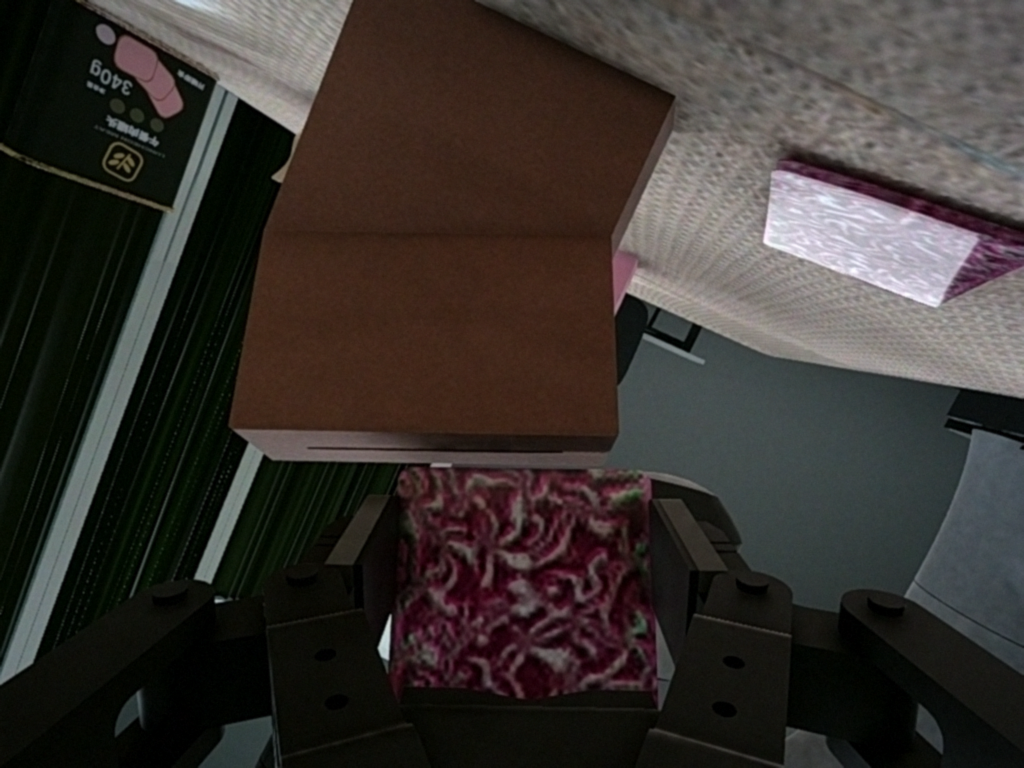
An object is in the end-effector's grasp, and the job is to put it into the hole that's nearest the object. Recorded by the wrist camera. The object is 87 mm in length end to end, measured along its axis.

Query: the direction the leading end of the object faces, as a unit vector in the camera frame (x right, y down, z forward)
[0.02, -0.97, 0.24]
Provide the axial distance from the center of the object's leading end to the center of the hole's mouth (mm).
3 mm
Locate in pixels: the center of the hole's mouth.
[434, 450]
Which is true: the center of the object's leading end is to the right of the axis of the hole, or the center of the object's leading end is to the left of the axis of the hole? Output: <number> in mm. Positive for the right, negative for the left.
20
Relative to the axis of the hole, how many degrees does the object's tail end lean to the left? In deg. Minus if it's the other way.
-1
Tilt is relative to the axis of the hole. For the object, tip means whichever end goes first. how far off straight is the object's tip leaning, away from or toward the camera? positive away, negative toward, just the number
-7°
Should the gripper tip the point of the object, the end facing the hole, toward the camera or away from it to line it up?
Away from it
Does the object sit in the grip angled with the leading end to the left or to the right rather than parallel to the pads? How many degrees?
0°
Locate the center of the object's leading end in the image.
[524, 468]
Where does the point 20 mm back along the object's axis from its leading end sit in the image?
[523, 559]
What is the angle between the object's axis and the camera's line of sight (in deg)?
83°
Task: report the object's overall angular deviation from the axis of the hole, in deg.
7°
